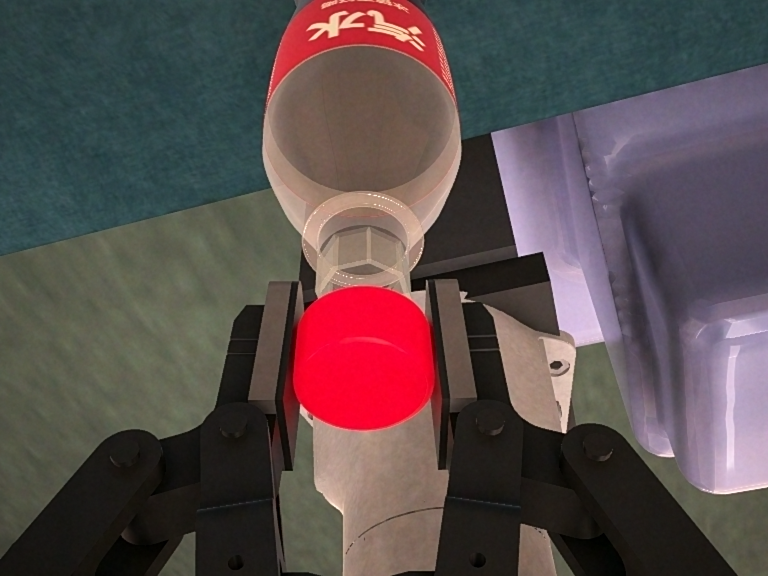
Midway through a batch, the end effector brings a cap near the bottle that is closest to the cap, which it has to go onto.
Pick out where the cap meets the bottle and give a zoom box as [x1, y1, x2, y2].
[160, 90, 470, 400]
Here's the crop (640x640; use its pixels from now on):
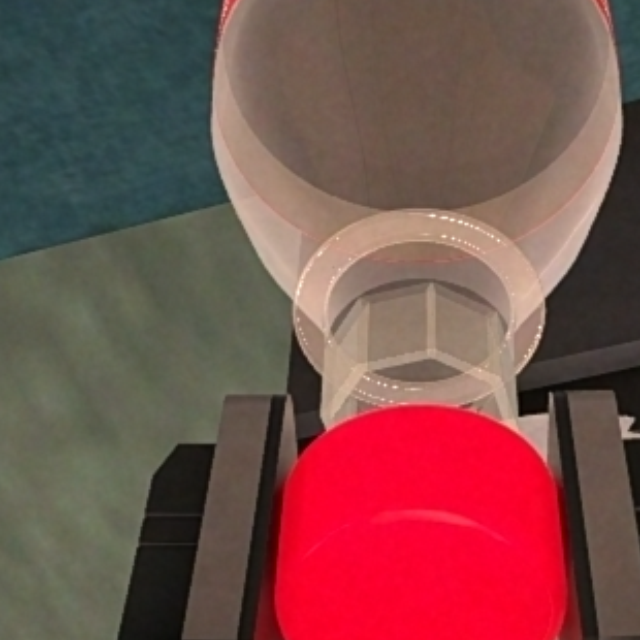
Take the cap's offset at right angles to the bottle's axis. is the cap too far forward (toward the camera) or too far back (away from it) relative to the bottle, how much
too far forward, 9 mm
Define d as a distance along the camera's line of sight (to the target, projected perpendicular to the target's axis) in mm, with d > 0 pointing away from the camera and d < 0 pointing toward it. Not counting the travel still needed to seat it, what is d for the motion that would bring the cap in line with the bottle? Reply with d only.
9
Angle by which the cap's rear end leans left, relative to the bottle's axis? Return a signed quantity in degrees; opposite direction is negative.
-0.4
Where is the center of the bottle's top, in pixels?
x=420, y=424
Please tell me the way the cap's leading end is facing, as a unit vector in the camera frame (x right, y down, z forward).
[-0.02, -0.66, 0.75]
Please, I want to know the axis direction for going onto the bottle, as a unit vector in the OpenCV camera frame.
[-0.02, -0.66, 0.75]
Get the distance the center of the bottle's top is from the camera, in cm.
20.2 cm
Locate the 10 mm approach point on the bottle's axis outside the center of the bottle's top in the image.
x=420, y=482
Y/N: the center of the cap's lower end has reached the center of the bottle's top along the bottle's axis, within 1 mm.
No
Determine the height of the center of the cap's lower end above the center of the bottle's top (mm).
22
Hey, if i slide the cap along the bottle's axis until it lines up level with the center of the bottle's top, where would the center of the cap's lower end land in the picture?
x=420, y=365
